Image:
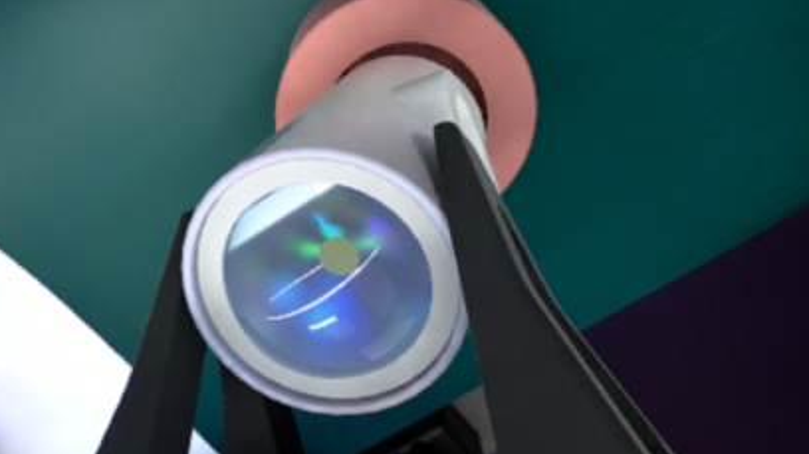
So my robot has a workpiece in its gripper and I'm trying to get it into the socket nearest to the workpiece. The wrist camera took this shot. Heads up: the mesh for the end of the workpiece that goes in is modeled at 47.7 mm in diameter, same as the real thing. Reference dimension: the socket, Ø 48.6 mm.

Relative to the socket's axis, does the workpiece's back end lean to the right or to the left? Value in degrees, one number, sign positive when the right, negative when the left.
-10

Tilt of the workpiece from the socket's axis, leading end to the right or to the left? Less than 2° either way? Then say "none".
Right

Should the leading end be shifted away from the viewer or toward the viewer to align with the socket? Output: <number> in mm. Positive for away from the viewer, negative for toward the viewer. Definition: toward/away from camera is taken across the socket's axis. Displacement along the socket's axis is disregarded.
-1.6

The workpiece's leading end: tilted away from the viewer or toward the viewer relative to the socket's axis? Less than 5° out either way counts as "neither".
Away
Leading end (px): (401, 136)
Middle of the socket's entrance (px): (406, 123)
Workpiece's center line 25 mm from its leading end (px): (388, 161)
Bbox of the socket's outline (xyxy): [324, 42, 487, 195]
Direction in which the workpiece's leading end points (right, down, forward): [0.18, -0.33, 0.93]
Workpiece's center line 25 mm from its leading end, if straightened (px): (408, 172)
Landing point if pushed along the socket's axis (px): (400, 129)
